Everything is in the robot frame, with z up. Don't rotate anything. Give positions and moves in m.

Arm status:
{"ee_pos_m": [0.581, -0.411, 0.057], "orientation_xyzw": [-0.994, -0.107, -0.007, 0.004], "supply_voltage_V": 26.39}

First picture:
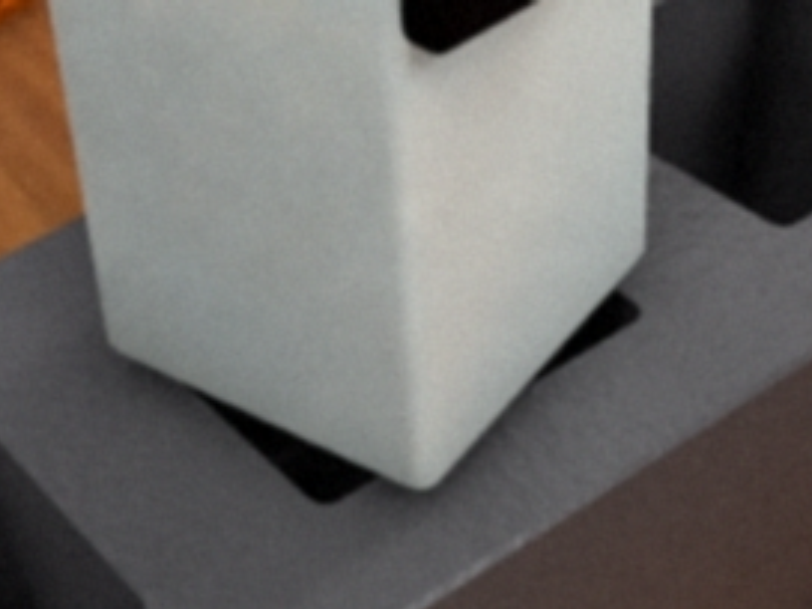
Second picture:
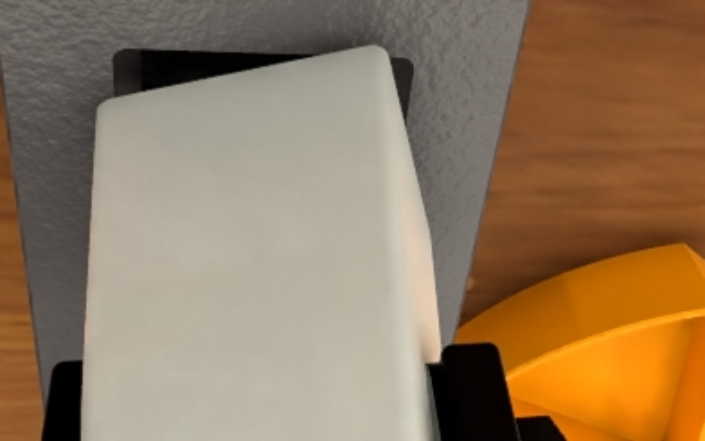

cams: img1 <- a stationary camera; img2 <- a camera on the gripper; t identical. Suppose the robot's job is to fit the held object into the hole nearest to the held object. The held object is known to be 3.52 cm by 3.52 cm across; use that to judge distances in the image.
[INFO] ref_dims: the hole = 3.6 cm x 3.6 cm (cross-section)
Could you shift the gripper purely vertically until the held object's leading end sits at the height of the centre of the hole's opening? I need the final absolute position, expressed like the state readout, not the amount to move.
[0.581, -0.411, 0.056]
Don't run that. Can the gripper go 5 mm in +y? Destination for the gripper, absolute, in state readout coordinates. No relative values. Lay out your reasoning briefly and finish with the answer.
Now at [0.581, -0.411, 0.057]
Move by [0.000, 0.005, 0.000]
x: 0.581 + 0.000 = 0.581
y: -0.411 + 0.005 = -0.406
z: 0.057 + 0.000 = 0.057
Final answer: [0.581, -0.406, 0.057]
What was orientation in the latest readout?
[-0.994, -0.107, -0.007, 0.004]
